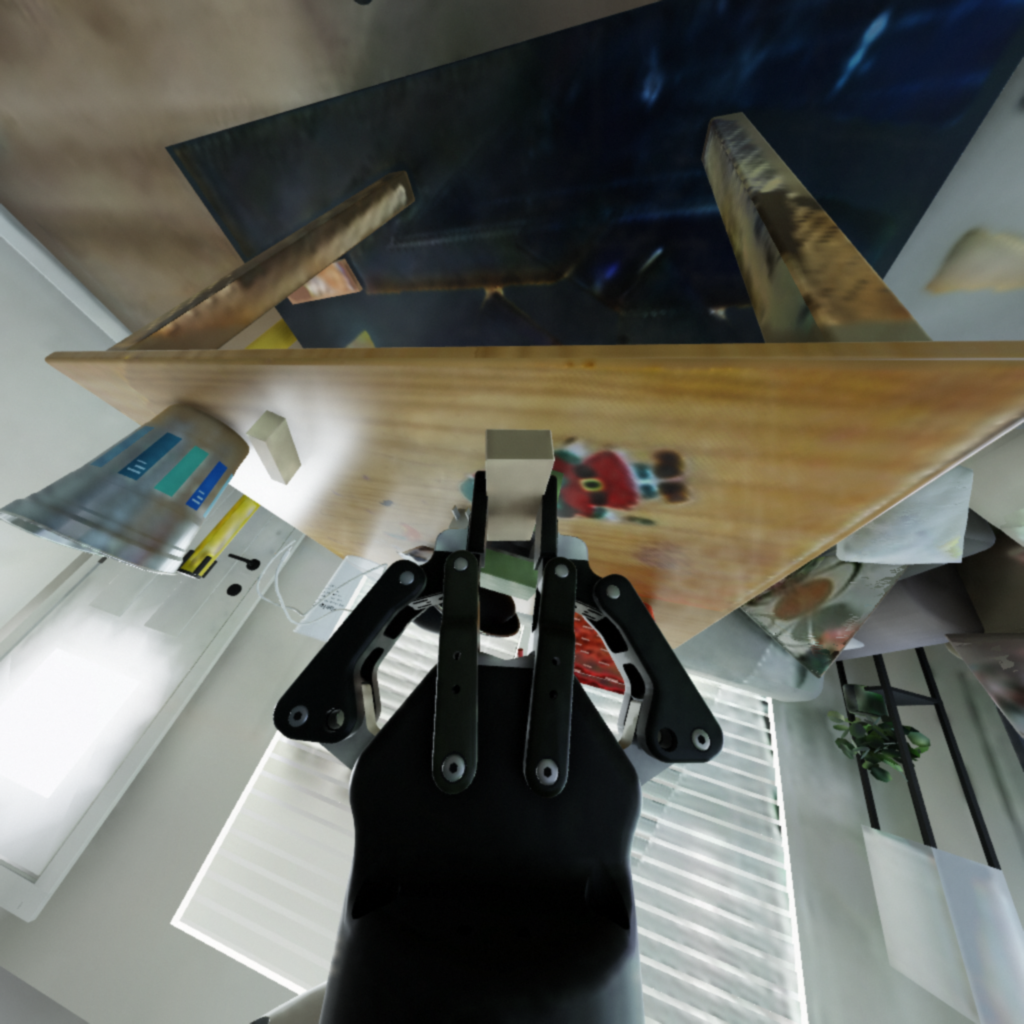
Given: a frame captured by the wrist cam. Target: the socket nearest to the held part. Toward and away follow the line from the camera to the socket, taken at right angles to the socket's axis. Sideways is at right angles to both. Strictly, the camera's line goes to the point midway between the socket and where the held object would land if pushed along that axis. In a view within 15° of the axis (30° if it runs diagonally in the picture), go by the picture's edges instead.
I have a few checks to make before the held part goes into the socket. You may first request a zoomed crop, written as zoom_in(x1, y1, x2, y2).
zoom_in(430, 430, 580, 580)
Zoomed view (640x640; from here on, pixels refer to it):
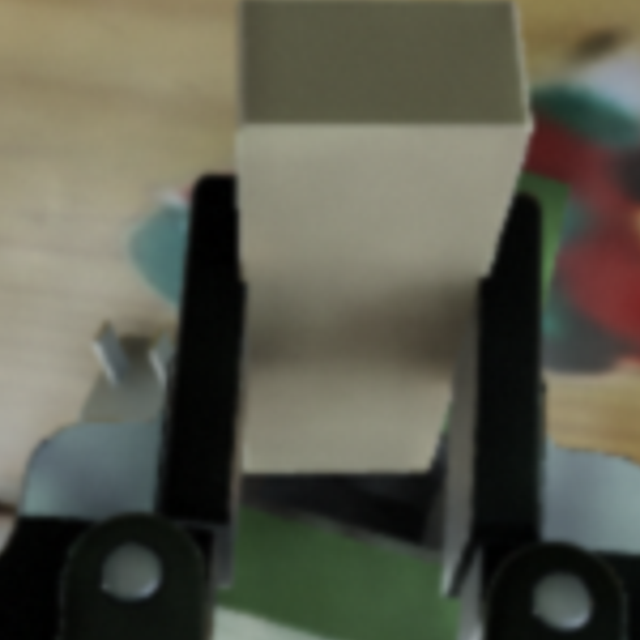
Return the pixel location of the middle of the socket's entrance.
(365,473)
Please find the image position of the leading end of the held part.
(335,424)
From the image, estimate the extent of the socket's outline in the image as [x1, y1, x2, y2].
[259, 396, 466, 553]
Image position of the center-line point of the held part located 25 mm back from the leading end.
(346,337)
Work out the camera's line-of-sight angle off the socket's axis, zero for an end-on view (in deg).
24.0
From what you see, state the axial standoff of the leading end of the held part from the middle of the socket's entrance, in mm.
9
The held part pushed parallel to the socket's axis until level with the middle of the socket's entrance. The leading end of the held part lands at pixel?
(324,451)
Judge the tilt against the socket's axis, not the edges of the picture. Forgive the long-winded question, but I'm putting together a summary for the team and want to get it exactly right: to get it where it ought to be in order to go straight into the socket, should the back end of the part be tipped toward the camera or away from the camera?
Away
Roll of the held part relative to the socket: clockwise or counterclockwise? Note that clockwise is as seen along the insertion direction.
counterclockwise
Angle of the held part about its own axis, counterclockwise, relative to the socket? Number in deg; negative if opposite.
16.6
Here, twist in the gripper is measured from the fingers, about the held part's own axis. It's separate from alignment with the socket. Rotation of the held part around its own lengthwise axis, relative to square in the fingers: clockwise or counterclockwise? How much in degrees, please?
5.4° counterclockwise
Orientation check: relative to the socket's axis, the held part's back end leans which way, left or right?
left
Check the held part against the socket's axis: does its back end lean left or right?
left
